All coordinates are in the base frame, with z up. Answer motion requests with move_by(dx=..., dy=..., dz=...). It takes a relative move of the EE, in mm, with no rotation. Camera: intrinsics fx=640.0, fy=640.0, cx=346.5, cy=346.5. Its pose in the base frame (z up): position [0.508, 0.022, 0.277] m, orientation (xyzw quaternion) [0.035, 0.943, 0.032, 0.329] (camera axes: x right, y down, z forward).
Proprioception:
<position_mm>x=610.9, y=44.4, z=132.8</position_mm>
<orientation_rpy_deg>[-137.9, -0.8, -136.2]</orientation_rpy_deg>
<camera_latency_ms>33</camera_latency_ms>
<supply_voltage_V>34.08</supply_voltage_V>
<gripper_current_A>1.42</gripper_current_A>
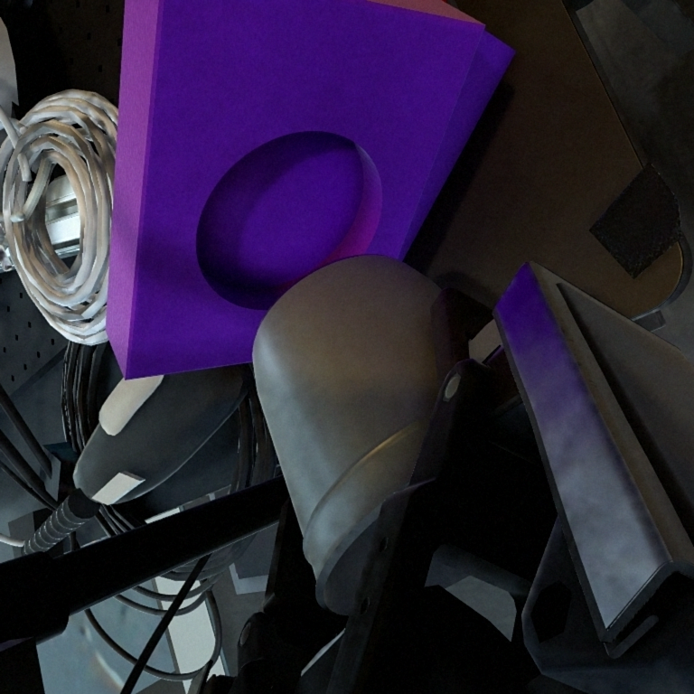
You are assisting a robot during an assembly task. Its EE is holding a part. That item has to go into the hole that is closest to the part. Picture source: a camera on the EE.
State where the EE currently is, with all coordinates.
x=610.9, y=44.4, z=132.8
